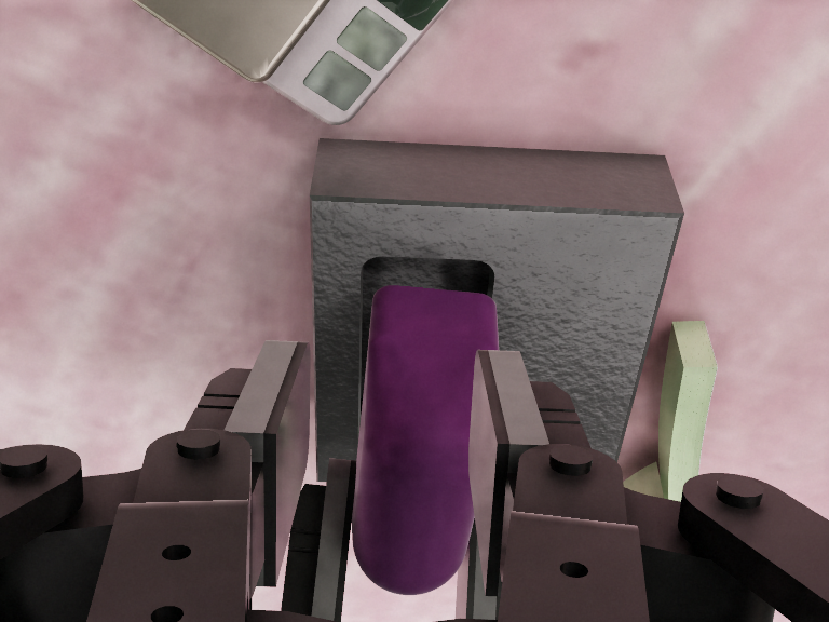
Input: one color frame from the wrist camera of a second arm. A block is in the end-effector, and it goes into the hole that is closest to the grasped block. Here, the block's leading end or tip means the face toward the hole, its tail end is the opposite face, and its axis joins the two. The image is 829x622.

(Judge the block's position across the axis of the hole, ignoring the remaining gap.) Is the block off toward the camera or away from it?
toward
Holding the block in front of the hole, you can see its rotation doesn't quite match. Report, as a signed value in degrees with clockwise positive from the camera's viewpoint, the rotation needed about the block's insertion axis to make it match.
-3 degrees
